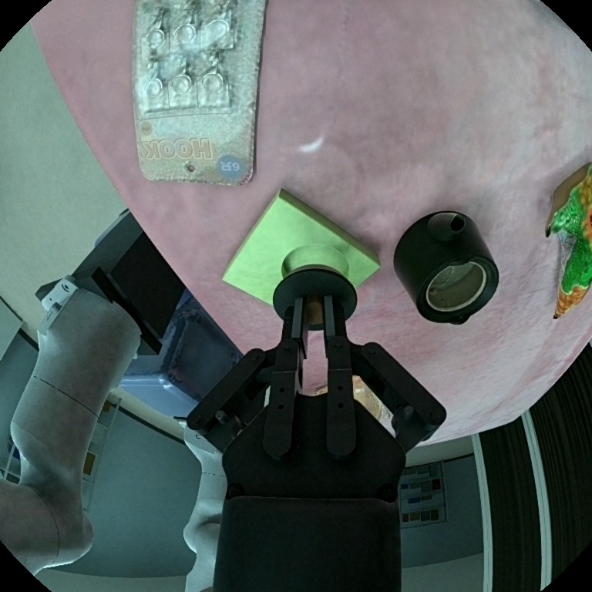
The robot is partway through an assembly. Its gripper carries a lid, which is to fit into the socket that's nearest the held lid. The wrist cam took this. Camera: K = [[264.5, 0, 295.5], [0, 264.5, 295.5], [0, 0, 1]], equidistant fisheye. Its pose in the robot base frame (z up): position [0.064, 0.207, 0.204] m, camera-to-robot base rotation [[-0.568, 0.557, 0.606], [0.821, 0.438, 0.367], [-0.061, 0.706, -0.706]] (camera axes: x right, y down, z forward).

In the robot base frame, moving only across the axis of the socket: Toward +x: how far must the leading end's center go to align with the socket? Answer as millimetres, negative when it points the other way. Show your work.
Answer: Move to the right ≈ 0.2 mm, along [-0.60, 0.80, 0.00]
Move away from the viewer ≈ 16.4 mm, along [0.80, 0.60, 0.00]
x: 0.2 × -0.6 + 16.4 × 0.8 = 13.0 mm
Answer: 13.0

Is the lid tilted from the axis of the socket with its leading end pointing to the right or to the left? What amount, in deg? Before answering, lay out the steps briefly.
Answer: Leading end at (314, 291)
20 mm back along its center line: (315, 310)
If it were straight, that would be at (314, 311)
The difference has a component of 0.5 px to the right
At about 1.44 px/mm, that's 0.5 / 1.44 = 0.3 mm
Its back end leans asin(0.3 / 20) = 1° that way, so its leading end points to the left
Answer: 1 degree left

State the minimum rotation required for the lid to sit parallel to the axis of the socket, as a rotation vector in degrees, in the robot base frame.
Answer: [0, 2, 0]

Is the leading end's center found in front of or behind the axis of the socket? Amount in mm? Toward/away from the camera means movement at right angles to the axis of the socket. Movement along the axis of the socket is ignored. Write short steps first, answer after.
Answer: Leading end at (314, 291), socket at (315, 272)
Gap along the axis ≈ 42.0 mm
Pushed straight in, it lands at (315, 257)
Its miss has a component of 14.5 px toward the viewer
Scale that way ≈ 0.89 px/mm
Offset = 14.5 / 0.89 = 16.3 mm
Answer: 16.3 mm in front

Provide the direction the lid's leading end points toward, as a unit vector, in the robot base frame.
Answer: [0.03, 0.00, -1.00]

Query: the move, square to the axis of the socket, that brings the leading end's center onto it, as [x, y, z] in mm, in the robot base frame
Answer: [13.0, 10.0, 0.0]
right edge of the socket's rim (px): (349, 272)
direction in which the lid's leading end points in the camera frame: [0.04, -0.68, 0.73]
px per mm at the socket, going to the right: 1.1
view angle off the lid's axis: 42 degrees
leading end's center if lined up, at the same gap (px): (314, 306)
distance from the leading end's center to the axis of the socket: 16.4 mm
